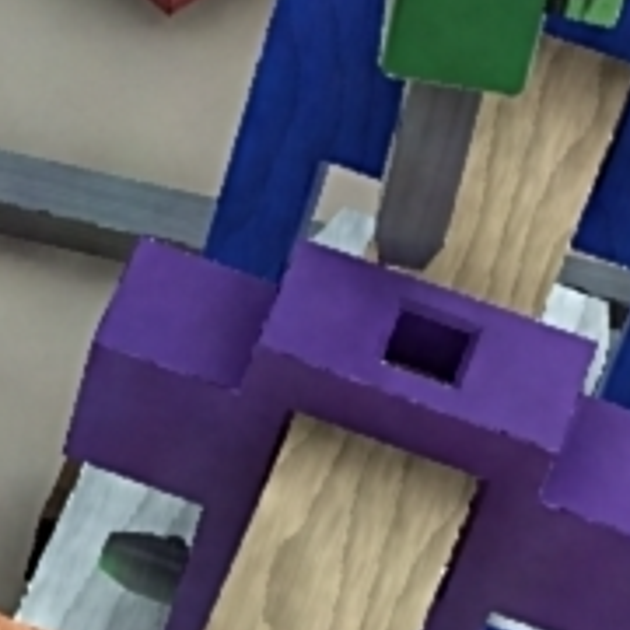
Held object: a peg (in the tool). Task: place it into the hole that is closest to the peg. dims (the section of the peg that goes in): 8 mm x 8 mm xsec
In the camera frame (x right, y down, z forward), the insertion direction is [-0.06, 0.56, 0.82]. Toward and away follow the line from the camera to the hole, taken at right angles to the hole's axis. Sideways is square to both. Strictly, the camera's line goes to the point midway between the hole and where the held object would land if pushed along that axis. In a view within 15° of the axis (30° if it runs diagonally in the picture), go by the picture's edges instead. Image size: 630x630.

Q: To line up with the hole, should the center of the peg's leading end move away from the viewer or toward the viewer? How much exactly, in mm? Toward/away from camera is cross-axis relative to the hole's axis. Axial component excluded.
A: Toward, 8 mm
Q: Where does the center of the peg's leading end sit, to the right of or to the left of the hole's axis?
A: Left
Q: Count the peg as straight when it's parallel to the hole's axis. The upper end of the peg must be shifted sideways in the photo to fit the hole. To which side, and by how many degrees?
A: Right, 5°
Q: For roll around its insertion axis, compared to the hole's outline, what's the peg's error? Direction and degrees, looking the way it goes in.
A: Counterclockwise 11°
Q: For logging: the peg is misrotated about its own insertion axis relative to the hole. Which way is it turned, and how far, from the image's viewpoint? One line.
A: counterclockwise 11 degrees
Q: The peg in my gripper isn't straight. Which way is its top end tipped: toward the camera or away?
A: Away from the camera.
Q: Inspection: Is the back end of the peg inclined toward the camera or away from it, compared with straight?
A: The back end is inclined 11° away from the camera.
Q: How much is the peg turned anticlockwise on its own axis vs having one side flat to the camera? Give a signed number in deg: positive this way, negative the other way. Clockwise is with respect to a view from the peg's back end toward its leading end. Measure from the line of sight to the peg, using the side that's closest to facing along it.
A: 5
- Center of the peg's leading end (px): [402, 256]
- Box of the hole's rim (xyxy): [376, 300, 478, 384]
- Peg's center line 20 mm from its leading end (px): [438, 113]
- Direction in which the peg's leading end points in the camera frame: [-0.05, 0.72, 0.69]
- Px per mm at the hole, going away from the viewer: 6.6
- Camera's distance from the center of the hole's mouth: 48.6 cm
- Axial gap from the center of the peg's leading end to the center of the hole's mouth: 4 mm
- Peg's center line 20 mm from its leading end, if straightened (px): [444, 137]
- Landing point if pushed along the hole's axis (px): [395, 276]
